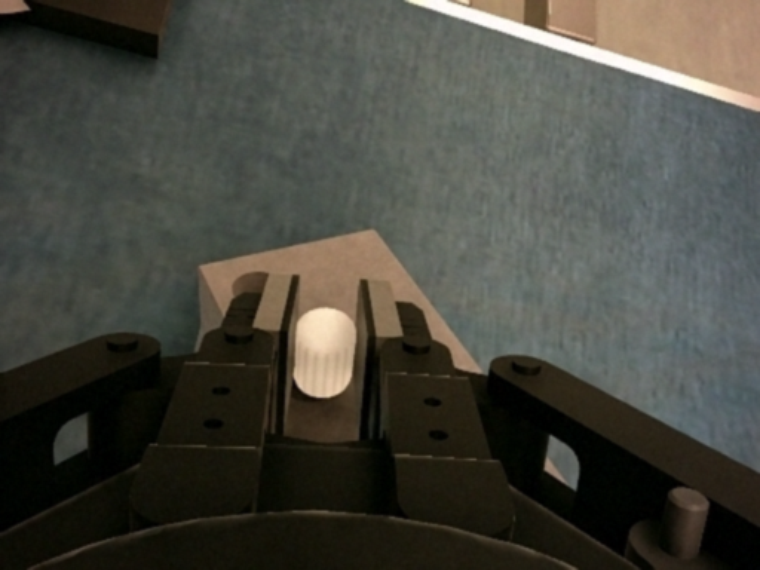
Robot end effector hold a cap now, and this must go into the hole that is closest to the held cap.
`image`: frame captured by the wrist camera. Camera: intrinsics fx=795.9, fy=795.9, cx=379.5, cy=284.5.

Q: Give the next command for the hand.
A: Tilt the cap's tail end 7° to the far side, pivoting on its leading end. Move the cap 3.2 mm left and 4.2 mm to the far side. Then guide it straight in.

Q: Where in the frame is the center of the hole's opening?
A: (308, 379)

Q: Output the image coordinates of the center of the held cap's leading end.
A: (321, 376)

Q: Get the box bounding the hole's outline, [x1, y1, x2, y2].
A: [278, 357, 337, 401]

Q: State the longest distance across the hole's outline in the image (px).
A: 59 px

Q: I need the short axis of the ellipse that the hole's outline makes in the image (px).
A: 44 px

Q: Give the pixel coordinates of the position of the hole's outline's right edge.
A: (338, 381)

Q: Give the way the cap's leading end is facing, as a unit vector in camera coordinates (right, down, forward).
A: [-0.10, 0.67, 0.73]

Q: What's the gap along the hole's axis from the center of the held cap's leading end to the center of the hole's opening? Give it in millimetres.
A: 5.8 mm

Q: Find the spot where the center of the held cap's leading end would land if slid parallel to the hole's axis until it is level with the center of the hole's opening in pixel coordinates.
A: (320, 392)

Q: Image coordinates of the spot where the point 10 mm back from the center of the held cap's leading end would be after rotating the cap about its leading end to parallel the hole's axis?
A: (324, 347)
